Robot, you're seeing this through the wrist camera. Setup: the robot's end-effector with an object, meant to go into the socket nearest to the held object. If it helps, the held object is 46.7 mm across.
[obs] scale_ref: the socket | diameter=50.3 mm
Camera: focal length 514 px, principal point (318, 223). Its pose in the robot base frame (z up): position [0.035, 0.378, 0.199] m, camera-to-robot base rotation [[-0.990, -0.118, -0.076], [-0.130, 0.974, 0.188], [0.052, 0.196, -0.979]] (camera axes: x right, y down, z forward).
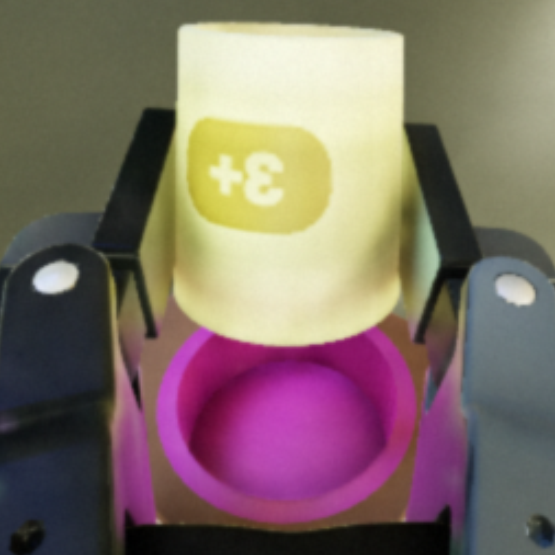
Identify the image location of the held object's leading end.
(288, 277)
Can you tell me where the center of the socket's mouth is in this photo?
(288, 388)
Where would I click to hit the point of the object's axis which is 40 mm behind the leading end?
(291, 82)
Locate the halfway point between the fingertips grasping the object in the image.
(291, 152)
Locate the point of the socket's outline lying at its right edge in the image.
(396, 385)
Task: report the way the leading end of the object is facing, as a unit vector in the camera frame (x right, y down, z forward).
[-0.04, 0.92, 0.40]
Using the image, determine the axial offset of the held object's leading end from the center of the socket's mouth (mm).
28 mm
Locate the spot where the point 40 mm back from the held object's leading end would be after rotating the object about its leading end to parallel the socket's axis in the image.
(287, 96)
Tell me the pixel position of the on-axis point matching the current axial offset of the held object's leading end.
(287, 302)
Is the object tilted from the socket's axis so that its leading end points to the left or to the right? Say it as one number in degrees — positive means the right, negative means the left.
-1
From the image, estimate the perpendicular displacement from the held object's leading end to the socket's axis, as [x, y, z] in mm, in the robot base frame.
[-0.4, 3.2, 6.8]
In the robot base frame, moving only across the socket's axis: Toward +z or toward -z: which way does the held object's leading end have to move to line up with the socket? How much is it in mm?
+z, 7 mm
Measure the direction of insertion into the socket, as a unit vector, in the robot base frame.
[-0.11, 0.90, -0.43]
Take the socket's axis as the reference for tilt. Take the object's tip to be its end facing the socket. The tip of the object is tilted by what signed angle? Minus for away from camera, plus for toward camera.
+13°
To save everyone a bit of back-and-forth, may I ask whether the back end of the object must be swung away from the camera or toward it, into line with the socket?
Toward
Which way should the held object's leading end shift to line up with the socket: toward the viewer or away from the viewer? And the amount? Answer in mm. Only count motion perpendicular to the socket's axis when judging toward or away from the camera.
Toward, 8 mm
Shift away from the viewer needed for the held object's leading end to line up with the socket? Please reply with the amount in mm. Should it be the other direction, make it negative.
-8
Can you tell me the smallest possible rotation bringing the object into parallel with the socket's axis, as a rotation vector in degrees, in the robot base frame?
[-13, -1, 1]
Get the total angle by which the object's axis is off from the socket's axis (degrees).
13°
